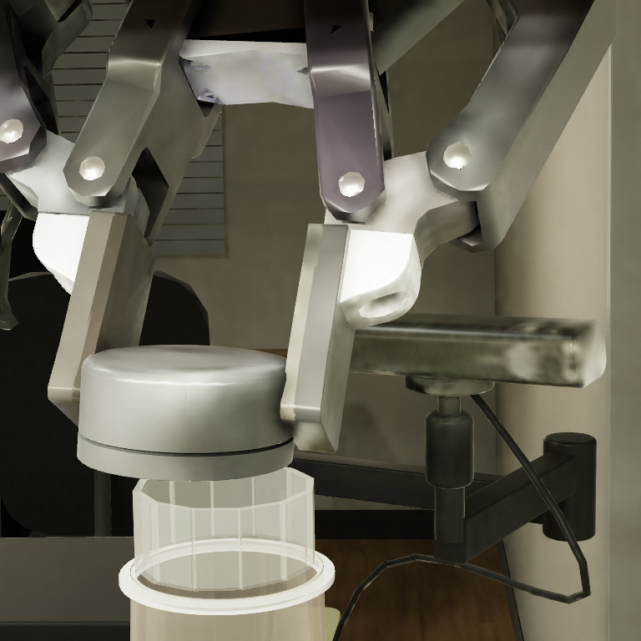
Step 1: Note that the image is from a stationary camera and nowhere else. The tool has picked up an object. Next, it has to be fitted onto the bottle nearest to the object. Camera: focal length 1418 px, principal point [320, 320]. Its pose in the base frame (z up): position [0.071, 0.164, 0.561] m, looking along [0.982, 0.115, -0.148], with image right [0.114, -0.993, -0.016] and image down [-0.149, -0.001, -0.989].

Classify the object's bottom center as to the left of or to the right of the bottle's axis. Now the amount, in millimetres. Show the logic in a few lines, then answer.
Bottom at [185, 458], bottle at [224, 484]
Gap along the axis ≈ 4.9 mm
Pushed straight on, it lands at [186, 485]
Its miss has a component of 37.7 px to the left
Scale that way ≈ 5.57 px/mm
Offset = 37.7 / 5.57 = 6.8 mm
=> 6.8 mm left
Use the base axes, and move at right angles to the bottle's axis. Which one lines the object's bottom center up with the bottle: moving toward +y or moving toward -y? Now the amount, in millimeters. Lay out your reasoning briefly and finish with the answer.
Move to the right ≈ 6.8 mm, along [0.20, -0.98, 0.00]
Move further from the camera ≈ -0.2 mm, along [0.98, 0.20, 0.00]
y: 6.8 × -0.98 + -0.2 × 0.2 = -6.7 mm
=> 6.7 mm -y
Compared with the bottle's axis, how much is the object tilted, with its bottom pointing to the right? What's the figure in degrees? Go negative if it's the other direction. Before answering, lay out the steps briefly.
Bottom at [185, 458]
10 mm back along its center line: [188, 403]
If it were straight, that would be at [184, 403]
The difference has a component of 4.3 px to the right
At about 5.62 px/mm, that's 4.3 / 5.62 = 0.8 mm
Its tail end leans asin(0.8 / 10) = 5° that way, so its bottom points to the left
=> -5
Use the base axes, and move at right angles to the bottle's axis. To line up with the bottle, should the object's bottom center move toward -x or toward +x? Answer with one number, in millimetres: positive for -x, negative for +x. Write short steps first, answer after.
Move to the right ≈ 6.8 mm, along [0.20, -0.98, 0.00]
Move further from the camera ≈ -0.2 mm, along [0.98, 0.20, 0.00]
x: 6.8 × 0.2 + -0.2 × 0.98 = 1.2 mm
=> -1.2
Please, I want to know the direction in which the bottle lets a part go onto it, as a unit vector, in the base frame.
[0.00, 0.00, -1.00]
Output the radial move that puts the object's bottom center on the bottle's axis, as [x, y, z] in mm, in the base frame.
[1.2, -6.7, 0.0]
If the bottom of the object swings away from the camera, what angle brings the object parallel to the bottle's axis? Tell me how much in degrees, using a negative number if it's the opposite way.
1
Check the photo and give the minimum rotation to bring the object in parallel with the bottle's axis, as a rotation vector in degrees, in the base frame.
[-4, -2, 0]
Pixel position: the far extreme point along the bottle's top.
[222, 461]
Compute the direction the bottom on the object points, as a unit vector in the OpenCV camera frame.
[-0.06, 0.99, 0.13]
